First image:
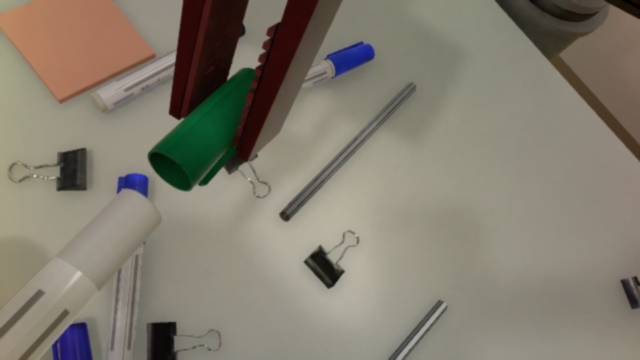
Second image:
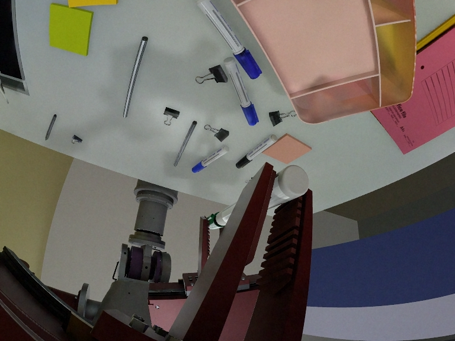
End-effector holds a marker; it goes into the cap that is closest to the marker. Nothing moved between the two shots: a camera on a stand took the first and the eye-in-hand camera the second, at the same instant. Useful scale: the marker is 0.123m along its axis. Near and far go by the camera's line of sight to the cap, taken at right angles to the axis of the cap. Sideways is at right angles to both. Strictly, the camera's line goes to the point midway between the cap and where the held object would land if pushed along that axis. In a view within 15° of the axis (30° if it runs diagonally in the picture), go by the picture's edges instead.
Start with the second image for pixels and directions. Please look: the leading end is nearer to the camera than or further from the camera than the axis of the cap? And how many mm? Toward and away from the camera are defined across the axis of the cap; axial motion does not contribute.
Nearer, 2.0 mm
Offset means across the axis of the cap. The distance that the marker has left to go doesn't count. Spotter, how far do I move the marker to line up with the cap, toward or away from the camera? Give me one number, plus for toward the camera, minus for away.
-2.0 mm
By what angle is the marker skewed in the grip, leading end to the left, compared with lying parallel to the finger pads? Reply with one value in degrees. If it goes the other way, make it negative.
0
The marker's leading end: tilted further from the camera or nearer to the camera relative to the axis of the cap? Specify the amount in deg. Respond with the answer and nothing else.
Further, 1°
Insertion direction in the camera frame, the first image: [0.48, -0.68, 0.56]
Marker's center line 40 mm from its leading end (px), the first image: (20, 332)
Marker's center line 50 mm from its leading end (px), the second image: (239, 210)
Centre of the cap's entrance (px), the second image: (220, 219)
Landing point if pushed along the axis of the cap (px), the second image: (219, 220)
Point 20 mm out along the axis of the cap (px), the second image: (226, 216)
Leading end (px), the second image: (222, 218)
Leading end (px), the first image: (142, 205)
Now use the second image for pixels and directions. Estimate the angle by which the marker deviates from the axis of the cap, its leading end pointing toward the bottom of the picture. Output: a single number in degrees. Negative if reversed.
-1
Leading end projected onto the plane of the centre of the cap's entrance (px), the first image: (174, 172)
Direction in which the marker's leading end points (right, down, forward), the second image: [-0.27, 0.34, 0.90]
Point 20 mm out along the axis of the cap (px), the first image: (120, 222)
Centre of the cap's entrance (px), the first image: (170, 171)
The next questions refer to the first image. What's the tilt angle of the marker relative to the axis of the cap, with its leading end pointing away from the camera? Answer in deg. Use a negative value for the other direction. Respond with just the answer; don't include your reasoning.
1
